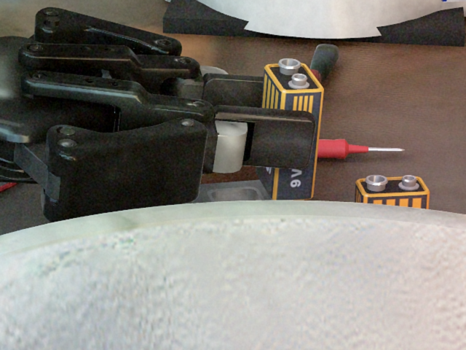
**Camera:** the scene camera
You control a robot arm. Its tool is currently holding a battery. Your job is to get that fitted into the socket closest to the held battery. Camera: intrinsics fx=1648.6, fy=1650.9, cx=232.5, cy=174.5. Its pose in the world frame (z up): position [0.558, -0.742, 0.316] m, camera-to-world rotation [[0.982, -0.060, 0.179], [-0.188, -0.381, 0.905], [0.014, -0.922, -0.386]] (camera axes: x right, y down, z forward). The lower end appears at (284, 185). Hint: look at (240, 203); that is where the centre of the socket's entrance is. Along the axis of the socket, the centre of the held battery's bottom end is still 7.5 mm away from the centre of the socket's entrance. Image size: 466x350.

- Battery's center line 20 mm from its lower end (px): (288, 138)
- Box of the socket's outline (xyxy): [209, 188, 271, 219]
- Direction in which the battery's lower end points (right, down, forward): [-0.07, 0.89, 0.45]
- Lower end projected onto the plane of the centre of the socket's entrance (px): (283, 203)
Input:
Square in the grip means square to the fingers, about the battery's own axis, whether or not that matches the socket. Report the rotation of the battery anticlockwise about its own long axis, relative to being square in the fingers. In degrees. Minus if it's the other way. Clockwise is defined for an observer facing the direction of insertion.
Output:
7
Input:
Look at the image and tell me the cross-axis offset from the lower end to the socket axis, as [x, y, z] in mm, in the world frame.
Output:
[-16.5, 2.5, 0.0]
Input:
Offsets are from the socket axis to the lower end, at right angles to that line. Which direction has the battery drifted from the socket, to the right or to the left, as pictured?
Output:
It has drifted to the right.
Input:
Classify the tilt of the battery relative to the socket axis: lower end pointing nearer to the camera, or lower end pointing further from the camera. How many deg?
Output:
4° further
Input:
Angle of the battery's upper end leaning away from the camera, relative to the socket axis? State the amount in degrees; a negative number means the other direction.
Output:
-4
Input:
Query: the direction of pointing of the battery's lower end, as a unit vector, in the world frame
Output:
[-0.04, 0.08, -1.00]
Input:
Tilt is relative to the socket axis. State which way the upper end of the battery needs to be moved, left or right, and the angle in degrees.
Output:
Left, 3 degrees
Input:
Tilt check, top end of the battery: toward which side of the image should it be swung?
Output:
Left
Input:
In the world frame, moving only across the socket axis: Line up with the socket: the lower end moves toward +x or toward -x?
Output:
-x
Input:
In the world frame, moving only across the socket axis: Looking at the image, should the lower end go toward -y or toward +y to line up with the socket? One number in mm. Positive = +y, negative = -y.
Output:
2.5
